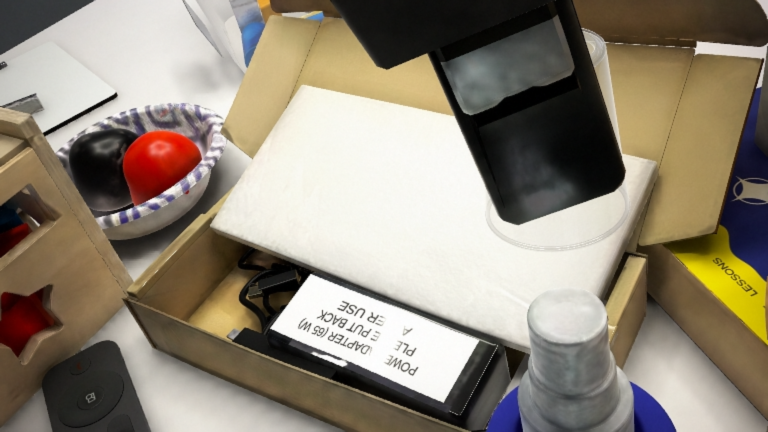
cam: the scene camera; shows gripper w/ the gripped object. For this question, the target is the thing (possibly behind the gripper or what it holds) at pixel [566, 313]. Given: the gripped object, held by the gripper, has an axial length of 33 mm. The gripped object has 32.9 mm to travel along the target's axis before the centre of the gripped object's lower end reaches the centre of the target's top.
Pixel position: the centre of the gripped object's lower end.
(556,208)
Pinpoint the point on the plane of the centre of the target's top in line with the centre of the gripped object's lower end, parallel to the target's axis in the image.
(566,319)
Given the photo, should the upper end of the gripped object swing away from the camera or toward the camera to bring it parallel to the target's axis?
Toward
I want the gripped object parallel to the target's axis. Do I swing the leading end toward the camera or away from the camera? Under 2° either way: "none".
Away
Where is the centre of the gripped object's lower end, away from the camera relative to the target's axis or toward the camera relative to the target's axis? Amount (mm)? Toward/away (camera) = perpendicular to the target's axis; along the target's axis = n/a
Toward, 1.7 mm
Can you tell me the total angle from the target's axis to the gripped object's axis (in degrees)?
6.4°
